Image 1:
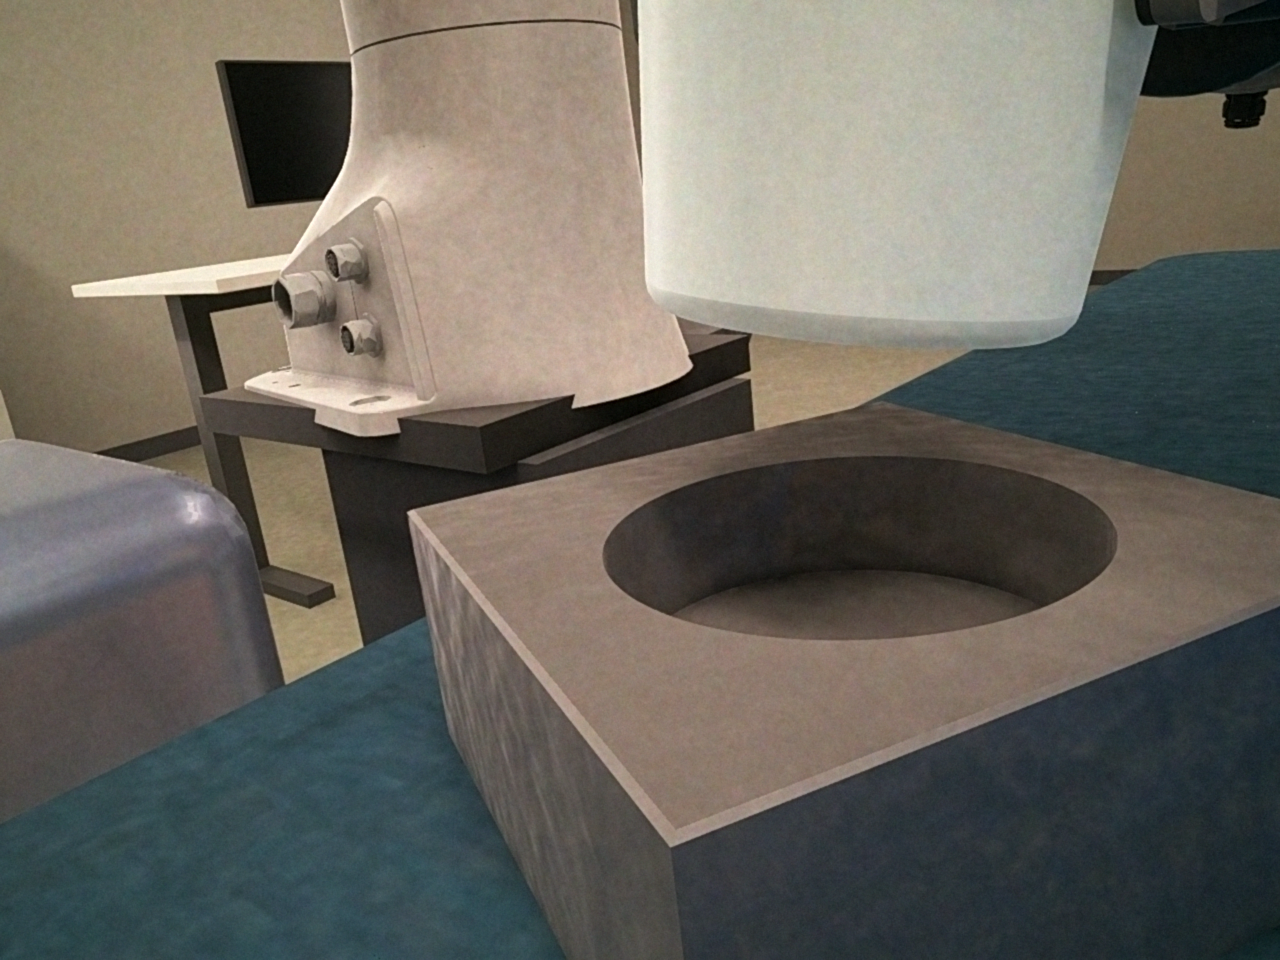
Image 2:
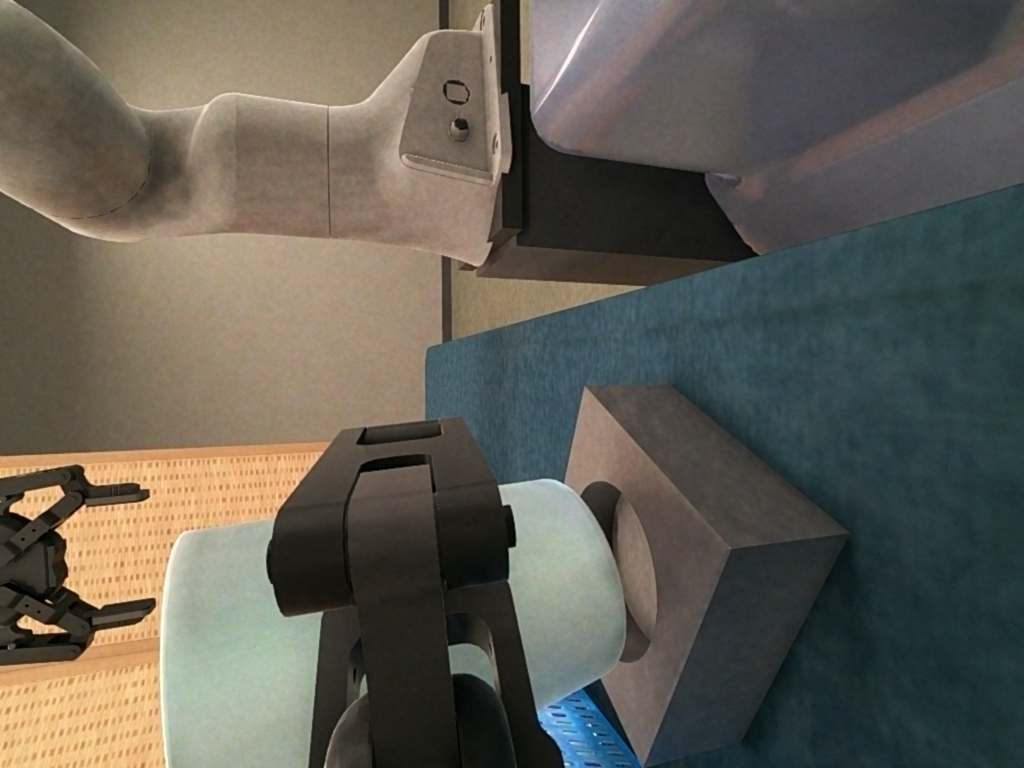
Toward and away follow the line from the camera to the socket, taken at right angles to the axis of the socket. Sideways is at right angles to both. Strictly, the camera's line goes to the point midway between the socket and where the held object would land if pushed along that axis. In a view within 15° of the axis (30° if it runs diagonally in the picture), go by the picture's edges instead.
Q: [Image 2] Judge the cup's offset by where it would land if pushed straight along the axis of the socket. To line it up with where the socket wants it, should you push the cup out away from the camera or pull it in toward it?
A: Push out

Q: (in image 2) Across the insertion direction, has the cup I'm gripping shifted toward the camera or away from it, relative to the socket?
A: It has shifted toward the camera.

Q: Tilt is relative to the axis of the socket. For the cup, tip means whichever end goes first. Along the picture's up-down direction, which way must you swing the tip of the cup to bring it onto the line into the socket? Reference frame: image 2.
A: Downward

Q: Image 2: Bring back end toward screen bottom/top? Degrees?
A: Toward screen top, 9°

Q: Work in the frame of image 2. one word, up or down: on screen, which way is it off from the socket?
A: up

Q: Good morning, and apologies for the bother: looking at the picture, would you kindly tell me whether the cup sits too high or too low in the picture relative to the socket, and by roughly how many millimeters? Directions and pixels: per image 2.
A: Too high, by 0.6 mm

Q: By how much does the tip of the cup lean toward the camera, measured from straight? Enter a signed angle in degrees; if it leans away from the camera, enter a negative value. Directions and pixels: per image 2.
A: -2°

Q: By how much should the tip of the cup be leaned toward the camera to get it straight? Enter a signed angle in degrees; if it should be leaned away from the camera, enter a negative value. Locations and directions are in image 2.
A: 2°

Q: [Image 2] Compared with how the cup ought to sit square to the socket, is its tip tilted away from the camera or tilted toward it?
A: Away from the camera
